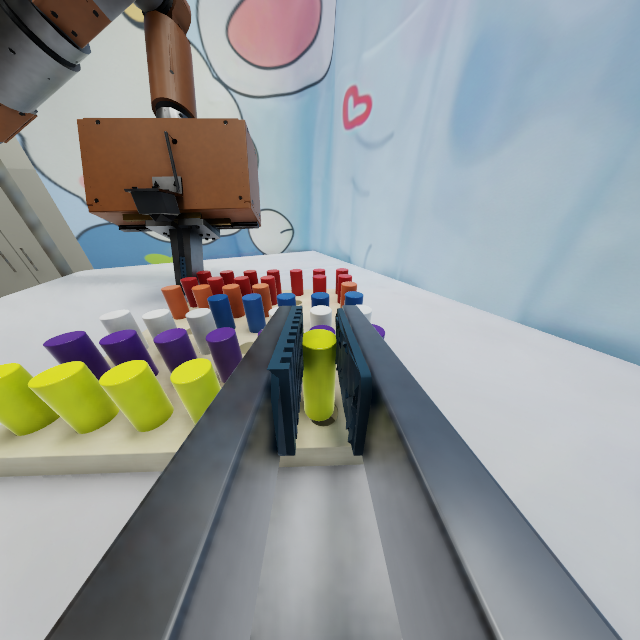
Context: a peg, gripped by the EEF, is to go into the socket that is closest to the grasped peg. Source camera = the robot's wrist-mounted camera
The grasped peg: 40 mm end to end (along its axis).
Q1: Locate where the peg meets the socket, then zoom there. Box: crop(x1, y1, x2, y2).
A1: crop(220, 320, 370, 470)
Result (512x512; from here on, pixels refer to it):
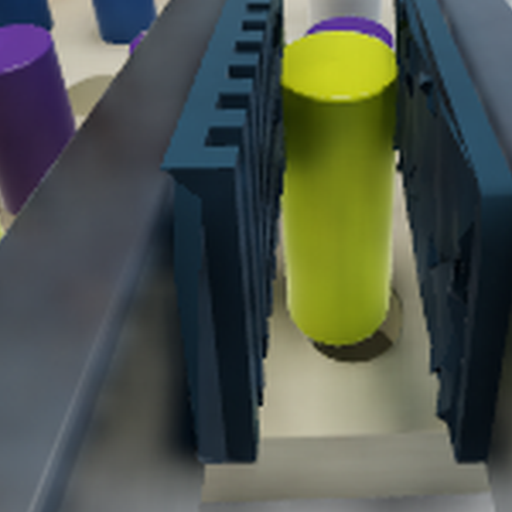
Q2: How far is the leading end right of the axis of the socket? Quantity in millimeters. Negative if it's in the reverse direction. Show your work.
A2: Leading end at (338, 299), socket at (352, 312)
Gap along the axis ≈ 0.4 mm
Pushed straight in, it lands at (338, 301)
Its miss has a component of 13.5 px left
Scale that way ≈ 7.09 px/mm
Offset = 13.5 / 7.09 = 1.9 mm
Final answer: -1.9
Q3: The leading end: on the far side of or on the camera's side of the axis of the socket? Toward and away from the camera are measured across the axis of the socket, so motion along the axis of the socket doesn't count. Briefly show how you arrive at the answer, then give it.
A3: Leading end at (338, 299), socket at (352, 312)
Gap along the axis ≈ 0.4 mm
Pushed straight in, it lands at (338, 301)
Its miss has a component of 11.2 px away from the camera
Scale that way ≈ 6.39 px/mm
Offset = 11.2 / 6.39 = 1.8 mm
Final answer: Far side
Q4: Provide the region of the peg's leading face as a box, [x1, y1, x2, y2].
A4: [288, 258, 389, 347]
